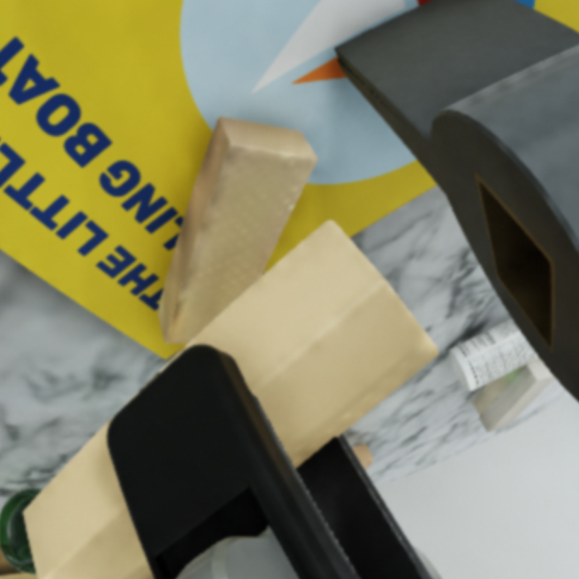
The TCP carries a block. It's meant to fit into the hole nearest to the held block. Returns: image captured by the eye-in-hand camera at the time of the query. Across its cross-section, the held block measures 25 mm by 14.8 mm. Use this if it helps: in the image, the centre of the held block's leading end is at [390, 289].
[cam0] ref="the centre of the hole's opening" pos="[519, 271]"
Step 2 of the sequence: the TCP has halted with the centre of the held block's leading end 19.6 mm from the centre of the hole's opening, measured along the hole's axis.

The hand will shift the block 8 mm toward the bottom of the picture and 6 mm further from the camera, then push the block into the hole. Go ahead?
Not yet. Tilt the block's tail end 9° toward the top of the picture, pivoting on its leading end. Then make that move, and slide it straight in.
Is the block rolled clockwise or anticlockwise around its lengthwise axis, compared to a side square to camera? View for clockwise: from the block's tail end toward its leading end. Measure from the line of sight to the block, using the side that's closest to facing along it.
anticlockwise
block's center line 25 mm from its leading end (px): [264, 395]
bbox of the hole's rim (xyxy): [477, 178, 551, 348]
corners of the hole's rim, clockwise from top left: [477, 178], [550, 262], [551, 348], [498, 276]
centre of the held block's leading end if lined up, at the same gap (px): [415, 332]
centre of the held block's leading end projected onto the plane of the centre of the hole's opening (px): [502, 224]
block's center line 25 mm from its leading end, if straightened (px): [249, 374]
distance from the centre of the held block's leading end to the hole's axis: 9 mm
